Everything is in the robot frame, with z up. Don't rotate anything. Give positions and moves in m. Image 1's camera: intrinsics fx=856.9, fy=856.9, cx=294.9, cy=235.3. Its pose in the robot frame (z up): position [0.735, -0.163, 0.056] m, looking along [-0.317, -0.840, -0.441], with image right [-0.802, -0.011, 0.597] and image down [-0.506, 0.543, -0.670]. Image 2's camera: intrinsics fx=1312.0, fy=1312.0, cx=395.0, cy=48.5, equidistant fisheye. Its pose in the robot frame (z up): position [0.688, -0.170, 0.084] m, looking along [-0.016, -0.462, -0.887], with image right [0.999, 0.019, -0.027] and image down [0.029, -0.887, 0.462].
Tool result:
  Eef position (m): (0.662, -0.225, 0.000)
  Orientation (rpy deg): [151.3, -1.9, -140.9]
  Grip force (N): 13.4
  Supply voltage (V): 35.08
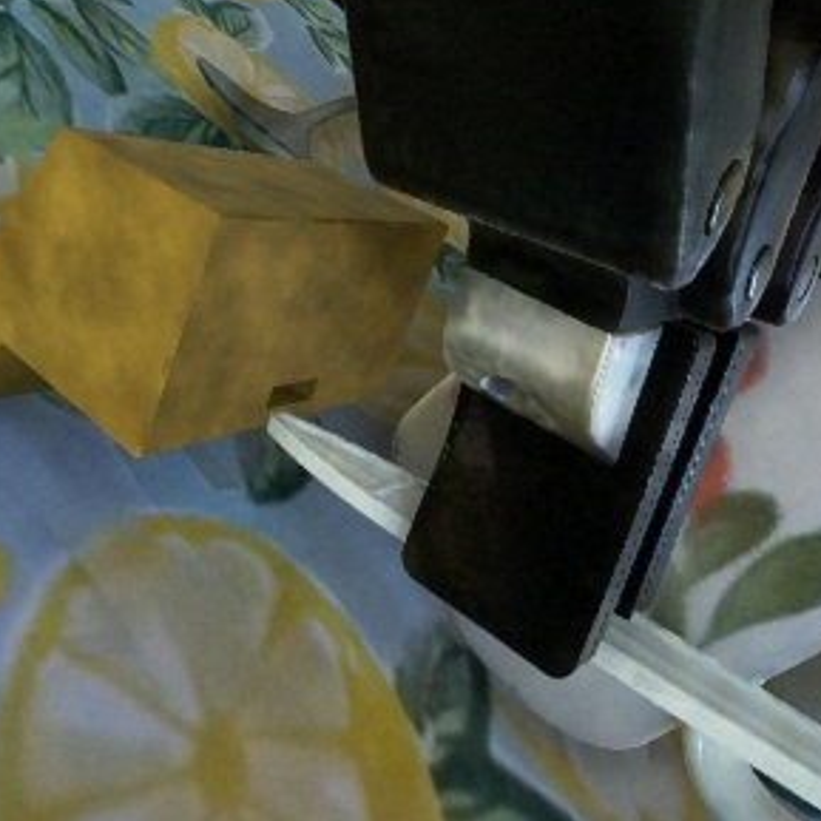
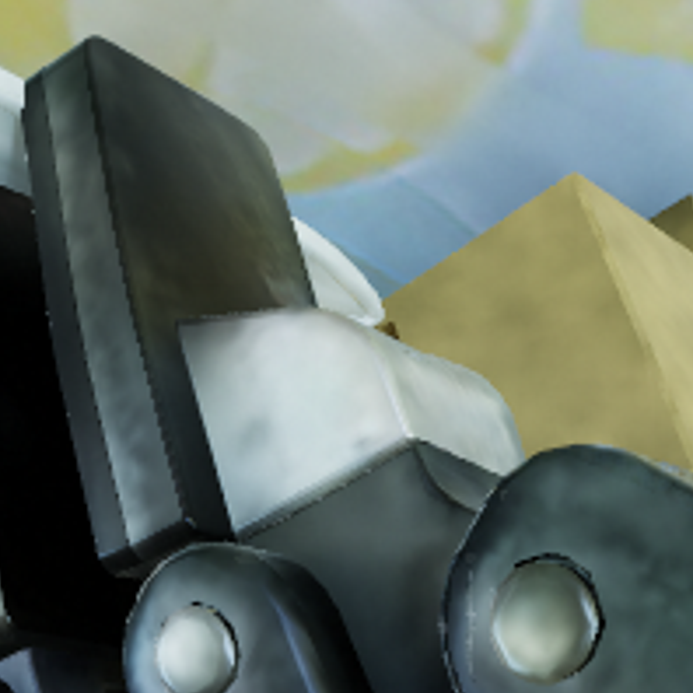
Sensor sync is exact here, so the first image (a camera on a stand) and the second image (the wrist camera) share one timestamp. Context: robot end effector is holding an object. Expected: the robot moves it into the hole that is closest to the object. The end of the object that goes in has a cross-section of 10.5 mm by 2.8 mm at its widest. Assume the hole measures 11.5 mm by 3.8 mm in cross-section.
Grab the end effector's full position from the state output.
(0.662, -0.225, 0.000)
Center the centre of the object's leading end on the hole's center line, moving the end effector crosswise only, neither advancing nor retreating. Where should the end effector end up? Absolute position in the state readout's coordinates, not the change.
(0.660, -0.229, 0.003)
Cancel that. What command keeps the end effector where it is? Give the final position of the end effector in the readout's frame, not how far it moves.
(0.662, -0.225, 0.000)
